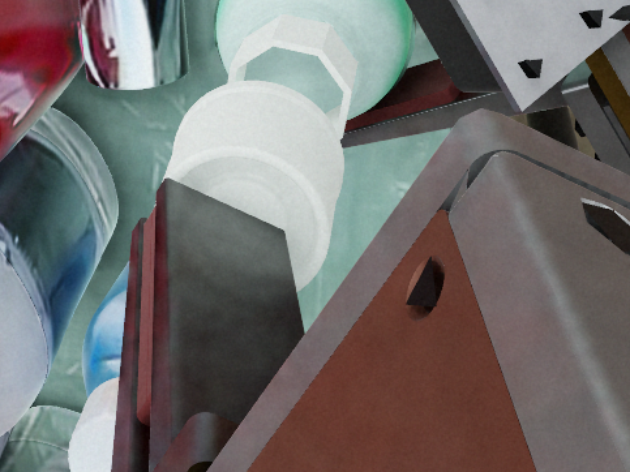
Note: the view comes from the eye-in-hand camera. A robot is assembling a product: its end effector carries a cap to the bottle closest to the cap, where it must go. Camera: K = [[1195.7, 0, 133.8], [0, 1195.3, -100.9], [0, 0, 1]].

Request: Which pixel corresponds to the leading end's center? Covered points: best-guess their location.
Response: (259, 155)
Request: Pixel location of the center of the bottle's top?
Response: (286, 101)
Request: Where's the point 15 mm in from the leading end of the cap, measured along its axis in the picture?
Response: (248, 195)
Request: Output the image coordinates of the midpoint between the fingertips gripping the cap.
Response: (208, 235)
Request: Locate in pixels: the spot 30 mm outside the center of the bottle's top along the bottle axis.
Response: (263, 163)
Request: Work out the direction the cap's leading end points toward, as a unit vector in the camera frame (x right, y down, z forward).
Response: [0.22, -0.26, 0.94]
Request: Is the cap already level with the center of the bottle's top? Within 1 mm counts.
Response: no
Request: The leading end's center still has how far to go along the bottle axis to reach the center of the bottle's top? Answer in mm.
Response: 17.0 mm
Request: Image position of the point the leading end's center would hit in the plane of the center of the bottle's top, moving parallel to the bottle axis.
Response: (272, 121)
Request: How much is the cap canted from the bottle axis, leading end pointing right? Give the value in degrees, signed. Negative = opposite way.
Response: -2.7
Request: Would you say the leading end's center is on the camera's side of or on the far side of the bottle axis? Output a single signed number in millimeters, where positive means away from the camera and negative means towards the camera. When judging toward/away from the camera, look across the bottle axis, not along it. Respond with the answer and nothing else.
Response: +5.1
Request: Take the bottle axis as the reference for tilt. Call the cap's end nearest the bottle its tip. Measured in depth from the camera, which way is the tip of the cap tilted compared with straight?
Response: Toward the camera
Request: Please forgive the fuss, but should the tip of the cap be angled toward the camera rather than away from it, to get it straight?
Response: No
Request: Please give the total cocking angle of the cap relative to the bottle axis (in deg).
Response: 3.9
